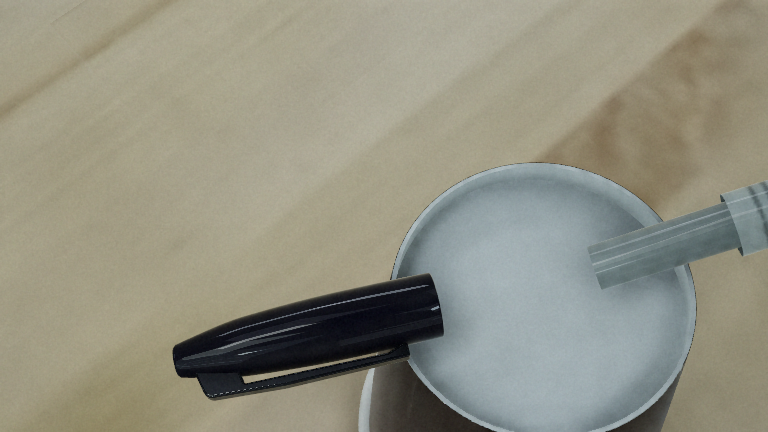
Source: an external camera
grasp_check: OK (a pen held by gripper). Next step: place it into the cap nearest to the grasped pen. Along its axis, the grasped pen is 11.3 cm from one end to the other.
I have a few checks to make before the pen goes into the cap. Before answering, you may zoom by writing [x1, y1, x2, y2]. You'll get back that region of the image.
[388, 52, 768, 432]
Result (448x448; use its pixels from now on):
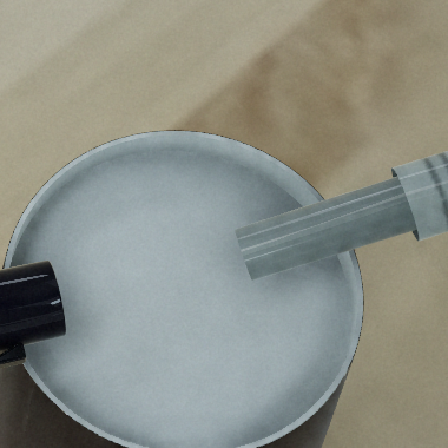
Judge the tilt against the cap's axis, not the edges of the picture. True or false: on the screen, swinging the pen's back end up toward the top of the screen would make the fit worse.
True
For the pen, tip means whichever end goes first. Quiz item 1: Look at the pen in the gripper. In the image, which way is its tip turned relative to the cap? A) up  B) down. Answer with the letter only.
B
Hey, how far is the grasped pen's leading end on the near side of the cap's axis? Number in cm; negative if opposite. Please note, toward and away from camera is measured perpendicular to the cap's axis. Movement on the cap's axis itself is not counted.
+0.15
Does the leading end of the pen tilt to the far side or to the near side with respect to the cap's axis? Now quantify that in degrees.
17° to the far side
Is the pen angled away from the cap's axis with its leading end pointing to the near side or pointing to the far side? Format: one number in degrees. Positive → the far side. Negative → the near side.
+17
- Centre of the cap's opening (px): (57, 297)
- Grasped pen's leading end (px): (243, 254)
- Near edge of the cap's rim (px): (60, 296)
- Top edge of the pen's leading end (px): (234, 229)
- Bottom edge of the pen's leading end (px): (252, 281)
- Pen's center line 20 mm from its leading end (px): (364, 216)
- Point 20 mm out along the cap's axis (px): (175, 271)
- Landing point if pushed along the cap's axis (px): (58, 295)
